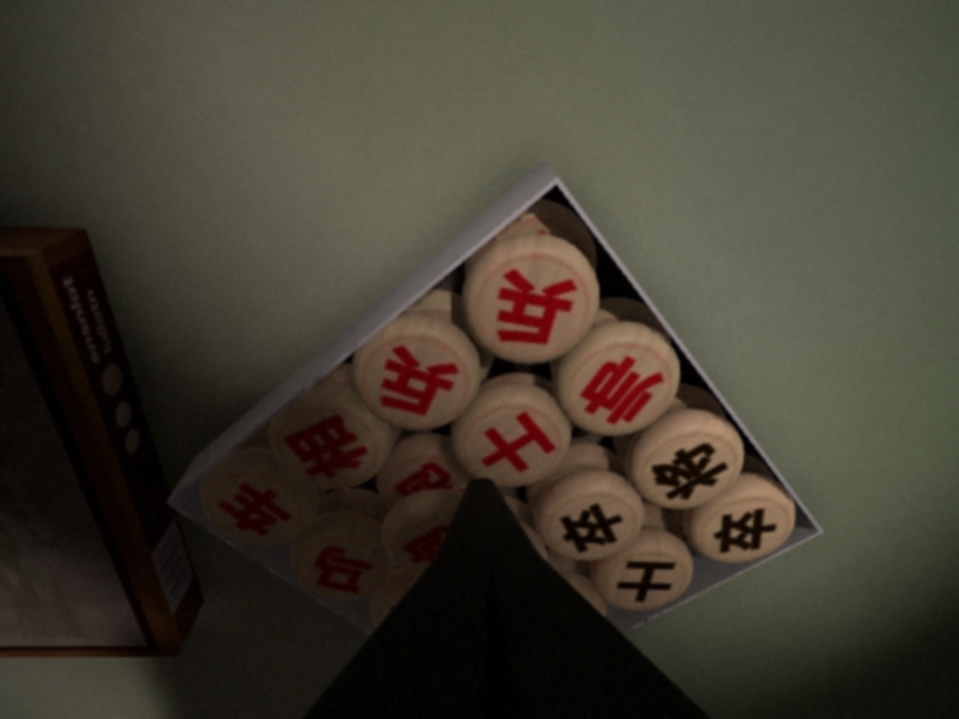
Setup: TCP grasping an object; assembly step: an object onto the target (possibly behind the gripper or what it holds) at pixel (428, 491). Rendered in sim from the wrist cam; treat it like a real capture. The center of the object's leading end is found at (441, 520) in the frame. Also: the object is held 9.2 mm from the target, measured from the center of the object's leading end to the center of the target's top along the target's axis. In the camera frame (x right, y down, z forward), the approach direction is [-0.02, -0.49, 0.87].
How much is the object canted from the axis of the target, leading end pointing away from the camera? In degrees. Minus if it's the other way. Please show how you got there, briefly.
Leading end at (441, 520)
10 mm back along its center line: (440, 558)
If it were straight, that would be at (440, 554)
The difference has a component of 4.6 px farther from the camera
At about 3.21 px/mm, that's 4.6 / 3.21 = 1.4 mm
Its back end leans asin(1.4 / 10) = 8° that way, so its leading end points closer to the camera
Answer: -8

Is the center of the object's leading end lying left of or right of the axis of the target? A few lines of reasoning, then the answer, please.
Leading end at (441, 520), target at (428, 491)
Gap along the axis ≈ 9.2 mm
Pushed straight on, it lands at (443, 492)
Its miss has a component of 14.6 px right
Scale that way ≈ 4.04 px/mm
Offset = 14.6 / 4.04 = 3.6 mm
Answer: Right
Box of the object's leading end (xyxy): [387, 484, 495, 551]
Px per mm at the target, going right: 4.0
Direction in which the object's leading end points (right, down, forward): [-0.02, -0.61, 0.80]
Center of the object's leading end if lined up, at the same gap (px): (426, 518)
